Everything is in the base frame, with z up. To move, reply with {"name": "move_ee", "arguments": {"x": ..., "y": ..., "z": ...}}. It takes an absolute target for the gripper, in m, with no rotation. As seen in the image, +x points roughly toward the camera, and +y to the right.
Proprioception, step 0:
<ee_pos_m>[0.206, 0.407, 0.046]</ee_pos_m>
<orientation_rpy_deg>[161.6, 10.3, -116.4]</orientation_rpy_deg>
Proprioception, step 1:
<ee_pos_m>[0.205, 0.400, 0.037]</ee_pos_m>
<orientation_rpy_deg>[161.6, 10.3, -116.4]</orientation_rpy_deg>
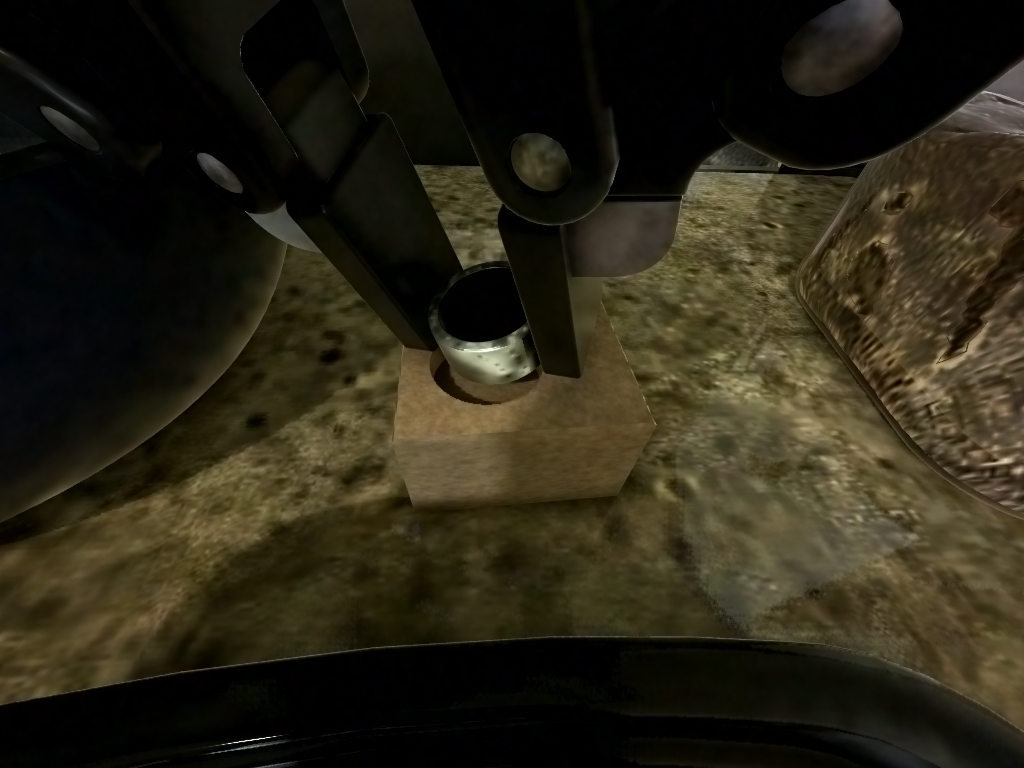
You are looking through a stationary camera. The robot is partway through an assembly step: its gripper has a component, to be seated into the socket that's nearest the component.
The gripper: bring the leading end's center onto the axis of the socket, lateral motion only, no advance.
{"name": "move_ee", "arguments": {"x": 0.207, "y": 0.397, "z": 0.037}}
